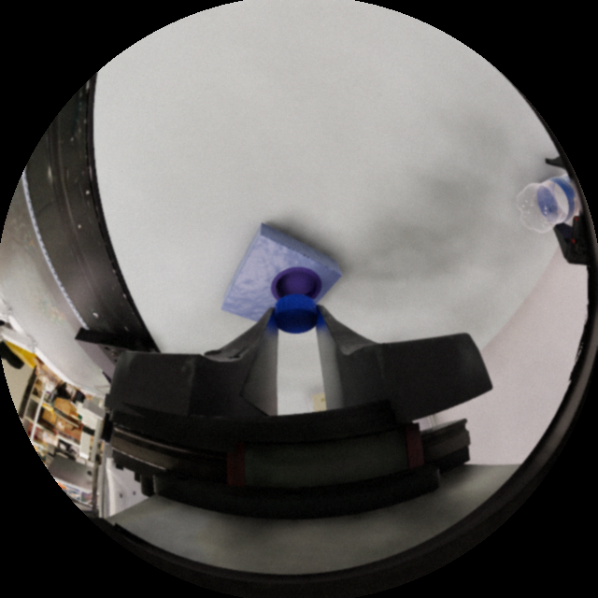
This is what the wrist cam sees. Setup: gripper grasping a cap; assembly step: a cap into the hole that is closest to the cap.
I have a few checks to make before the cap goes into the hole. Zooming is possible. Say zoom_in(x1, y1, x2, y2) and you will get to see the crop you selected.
zoom_in(230, 250, 330, 350)
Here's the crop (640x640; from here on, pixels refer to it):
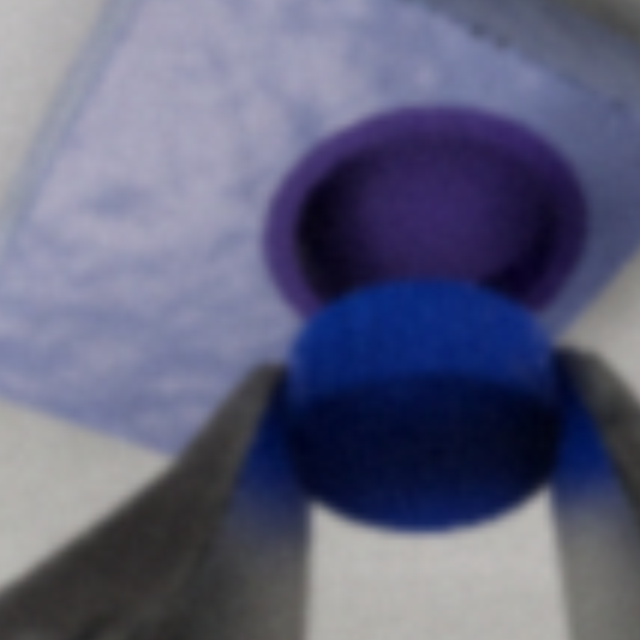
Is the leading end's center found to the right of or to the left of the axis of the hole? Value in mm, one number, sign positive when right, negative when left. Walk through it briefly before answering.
Leading end at (421, 373), hole at (427, 240)
Gap along the axis ≈ 22.6 mm
Pushed straight in, it lands at (405, 243)
Its miss has a component of 22.0 px left
Scale that way ≈ 8.02 px/mm
Offset = 22.0 / 8.02 = 2.7 mm
Answer: -2.7
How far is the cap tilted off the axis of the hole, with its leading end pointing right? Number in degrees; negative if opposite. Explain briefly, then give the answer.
Leading end at (421, 373)
10 mm back along its center line: (424, 444)
If it were straight, that would be at (430, 439)
The difference has a component of 6.7 px left
At about 9.31 px/mm, that's 6.7 / 9.31 = 0.7 mm
Its back end leans asin(0.7 / 10) = 4° that way, so its leading end points right
Answer: 4
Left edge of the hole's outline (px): (295, 258)
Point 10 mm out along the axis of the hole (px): (434, 294)
